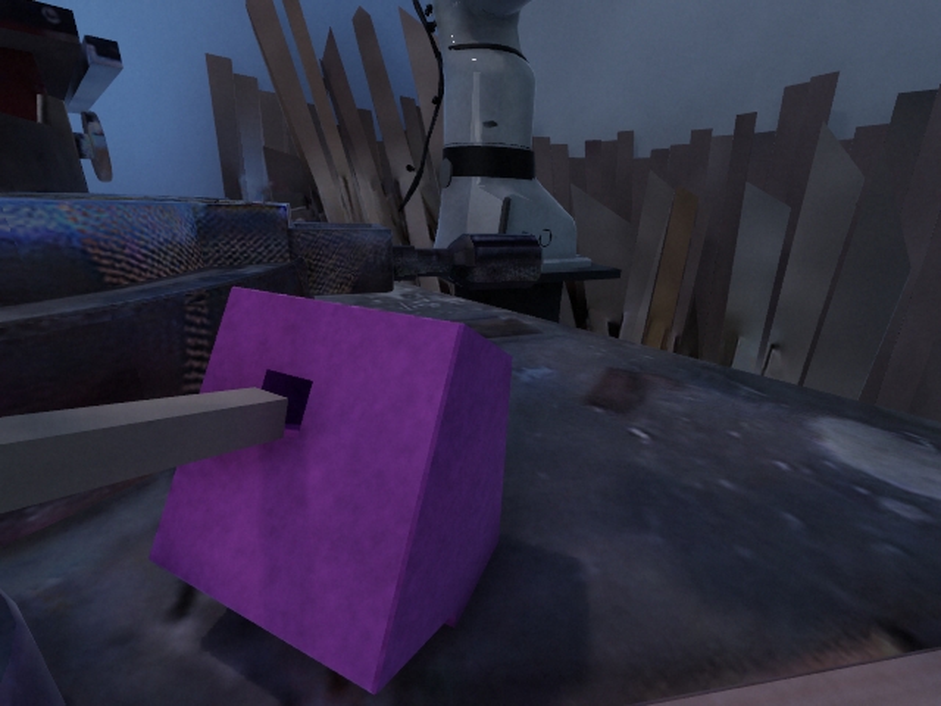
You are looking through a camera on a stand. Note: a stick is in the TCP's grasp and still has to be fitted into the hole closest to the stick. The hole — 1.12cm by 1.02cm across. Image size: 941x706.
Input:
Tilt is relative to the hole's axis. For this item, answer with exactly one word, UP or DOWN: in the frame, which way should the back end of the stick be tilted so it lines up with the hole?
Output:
UP
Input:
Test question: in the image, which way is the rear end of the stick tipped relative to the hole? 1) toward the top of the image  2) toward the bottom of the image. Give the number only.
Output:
2
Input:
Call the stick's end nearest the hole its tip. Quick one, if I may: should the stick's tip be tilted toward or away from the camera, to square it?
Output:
Away
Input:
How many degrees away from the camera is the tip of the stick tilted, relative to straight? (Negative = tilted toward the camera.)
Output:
-2°
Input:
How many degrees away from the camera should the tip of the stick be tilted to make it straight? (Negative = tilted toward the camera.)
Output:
2°
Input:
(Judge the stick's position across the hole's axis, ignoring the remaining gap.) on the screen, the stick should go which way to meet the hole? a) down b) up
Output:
b
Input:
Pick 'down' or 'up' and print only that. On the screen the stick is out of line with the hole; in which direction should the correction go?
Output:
up
